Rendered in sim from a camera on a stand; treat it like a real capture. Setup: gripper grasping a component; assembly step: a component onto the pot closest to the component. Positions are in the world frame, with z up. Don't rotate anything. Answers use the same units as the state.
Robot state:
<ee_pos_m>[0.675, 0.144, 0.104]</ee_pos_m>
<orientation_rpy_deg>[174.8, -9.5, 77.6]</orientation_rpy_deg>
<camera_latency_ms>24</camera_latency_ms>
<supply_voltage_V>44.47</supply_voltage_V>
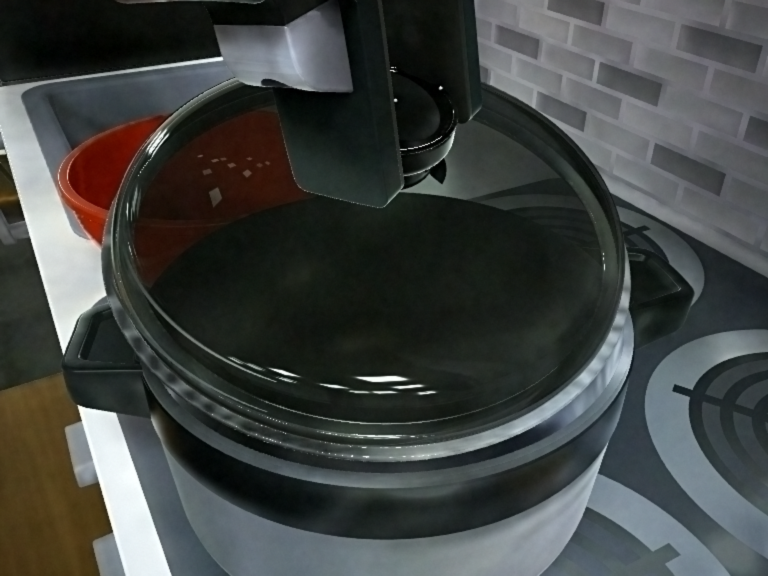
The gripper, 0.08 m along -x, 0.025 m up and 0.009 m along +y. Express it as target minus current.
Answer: [-0.080, 0.009, 0.025]
